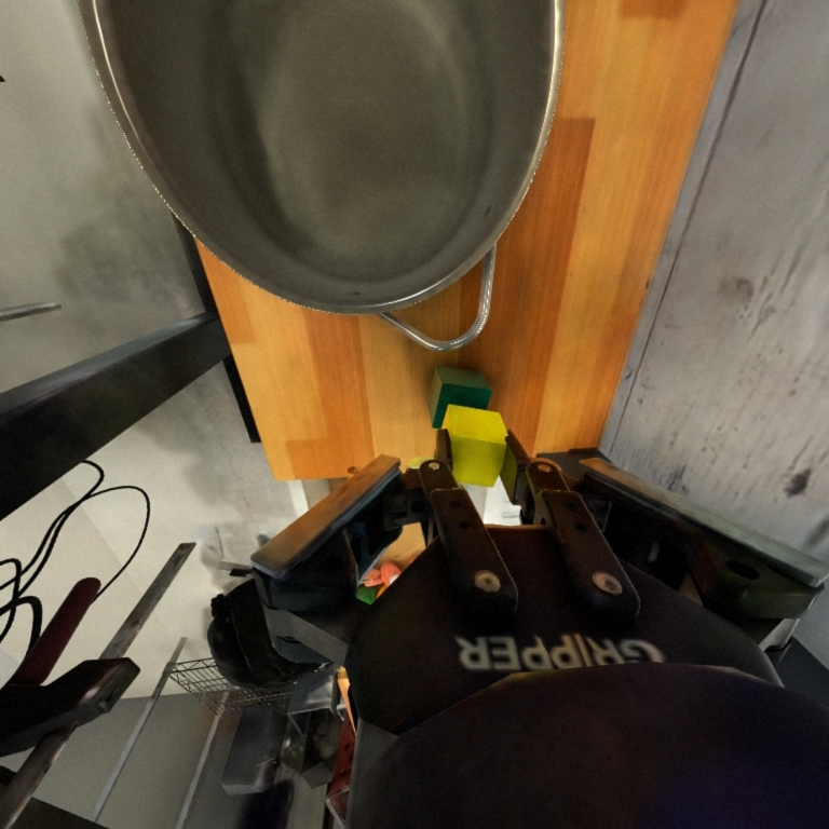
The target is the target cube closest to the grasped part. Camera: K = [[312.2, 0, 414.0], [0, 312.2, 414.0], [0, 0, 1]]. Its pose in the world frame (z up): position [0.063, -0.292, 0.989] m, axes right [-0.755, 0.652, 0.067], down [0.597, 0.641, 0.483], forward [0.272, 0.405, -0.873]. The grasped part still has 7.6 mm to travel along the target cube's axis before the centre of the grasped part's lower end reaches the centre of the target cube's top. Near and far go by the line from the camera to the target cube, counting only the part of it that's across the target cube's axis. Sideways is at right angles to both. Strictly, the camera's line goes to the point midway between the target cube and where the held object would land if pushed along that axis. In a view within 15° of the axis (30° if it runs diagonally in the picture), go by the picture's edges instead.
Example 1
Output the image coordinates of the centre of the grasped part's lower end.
(466, 429)
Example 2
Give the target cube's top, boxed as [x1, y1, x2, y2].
[431, 383, 493, 434]
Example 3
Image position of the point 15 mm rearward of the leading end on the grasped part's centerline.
(470, 445)
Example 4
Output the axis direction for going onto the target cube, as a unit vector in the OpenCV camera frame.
[-0.07, -0.48, 0.87]
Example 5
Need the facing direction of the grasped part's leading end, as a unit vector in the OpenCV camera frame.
[0.02, -0.54, 0.84]
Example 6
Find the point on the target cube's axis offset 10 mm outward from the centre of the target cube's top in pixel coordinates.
(465, 418)
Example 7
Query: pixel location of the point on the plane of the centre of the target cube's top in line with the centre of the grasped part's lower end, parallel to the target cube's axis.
(464, 422)
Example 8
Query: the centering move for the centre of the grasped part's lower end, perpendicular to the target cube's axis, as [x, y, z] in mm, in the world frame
[-3.9, -7.7, 0.0]
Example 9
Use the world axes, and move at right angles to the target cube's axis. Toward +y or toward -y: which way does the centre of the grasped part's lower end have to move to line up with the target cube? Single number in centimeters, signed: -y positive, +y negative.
0.8
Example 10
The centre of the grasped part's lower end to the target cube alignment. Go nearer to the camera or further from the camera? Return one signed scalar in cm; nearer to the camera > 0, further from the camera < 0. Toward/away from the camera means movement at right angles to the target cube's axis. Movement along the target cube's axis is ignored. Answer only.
0.8
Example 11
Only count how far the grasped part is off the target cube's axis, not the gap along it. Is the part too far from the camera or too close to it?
Too far from the camera, by 8 mm.
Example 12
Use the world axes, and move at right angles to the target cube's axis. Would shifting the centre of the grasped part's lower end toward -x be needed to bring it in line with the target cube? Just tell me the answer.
Yes
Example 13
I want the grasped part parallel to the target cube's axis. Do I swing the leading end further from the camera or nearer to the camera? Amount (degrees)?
Further, 1°
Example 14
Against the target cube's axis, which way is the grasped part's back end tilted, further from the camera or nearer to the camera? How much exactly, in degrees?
Further, 1°
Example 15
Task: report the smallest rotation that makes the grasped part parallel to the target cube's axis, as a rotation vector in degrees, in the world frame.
[0, -6, 0]
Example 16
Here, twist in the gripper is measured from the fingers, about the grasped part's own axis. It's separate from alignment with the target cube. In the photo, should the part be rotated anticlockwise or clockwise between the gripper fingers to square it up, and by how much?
It should be rotated 11° anticlockwise between the fingers.
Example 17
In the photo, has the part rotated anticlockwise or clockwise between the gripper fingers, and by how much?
It has rotated 11° clockwise between the fingers.
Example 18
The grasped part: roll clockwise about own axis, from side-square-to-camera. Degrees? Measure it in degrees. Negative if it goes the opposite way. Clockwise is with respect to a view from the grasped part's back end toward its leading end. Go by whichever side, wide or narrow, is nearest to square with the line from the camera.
25
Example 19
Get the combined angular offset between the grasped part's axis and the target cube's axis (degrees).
6°
